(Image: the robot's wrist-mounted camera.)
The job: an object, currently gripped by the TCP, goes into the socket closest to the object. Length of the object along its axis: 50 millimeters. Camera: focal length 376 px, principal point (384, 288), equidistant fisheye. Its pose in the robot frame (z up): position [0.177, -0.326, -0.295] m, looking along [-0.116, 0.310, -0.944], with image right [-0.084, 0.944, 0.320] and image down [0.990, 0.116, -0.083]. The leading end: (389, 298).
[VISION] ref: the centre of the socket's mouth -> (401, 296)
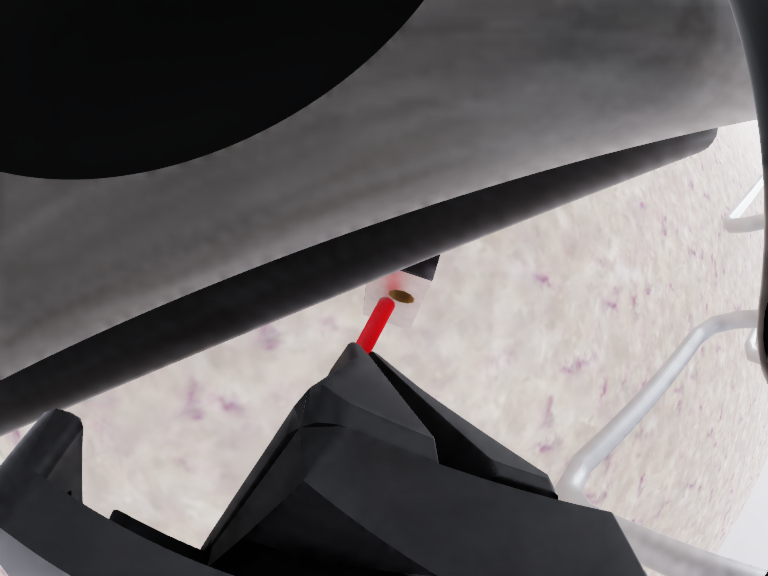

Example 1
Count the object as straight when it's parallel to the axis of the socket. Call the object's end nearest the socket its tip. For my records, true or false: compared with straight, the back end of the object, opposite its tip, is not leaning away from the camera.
False
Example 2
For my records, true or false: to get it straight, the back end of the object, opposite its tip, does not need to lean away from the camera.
True
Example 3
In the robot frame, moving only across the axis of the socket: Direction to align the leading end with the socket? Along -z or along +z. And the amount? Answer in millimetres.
3.6 mm +z
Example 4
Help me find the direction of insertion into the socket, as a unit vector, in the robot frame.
[-0.91, 0.33, -0.24]
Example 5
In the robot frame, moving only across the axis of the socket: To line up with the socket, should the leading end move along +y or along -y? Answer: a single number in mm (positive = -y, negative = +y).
-2.9
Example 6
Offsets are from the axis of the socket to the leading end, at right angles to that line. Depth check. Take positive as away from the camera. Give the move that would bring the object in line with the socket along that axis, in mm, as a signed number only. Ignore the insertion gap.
-2.7
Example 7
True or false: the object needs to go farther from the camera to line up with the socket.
False
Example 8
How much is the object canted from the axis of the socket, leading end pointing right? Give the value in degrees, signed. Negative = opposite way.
9
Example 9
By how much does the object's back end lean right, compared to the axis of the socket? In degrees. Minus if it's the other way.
-9
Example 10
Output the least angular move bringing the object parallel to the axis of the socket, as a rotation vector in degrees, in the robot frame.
[-5, -9, 6]
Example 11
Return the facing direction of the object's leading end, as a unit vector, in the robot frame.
[-0.90, 0.43, -0.08]
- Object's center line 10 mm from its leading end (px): (376, 322)
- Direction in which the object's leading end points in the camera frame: [0.46, -0.84, 0.31]
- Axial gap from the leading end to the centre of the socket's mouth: 1.1 mm
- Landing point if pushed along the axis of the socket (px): (390, 296)
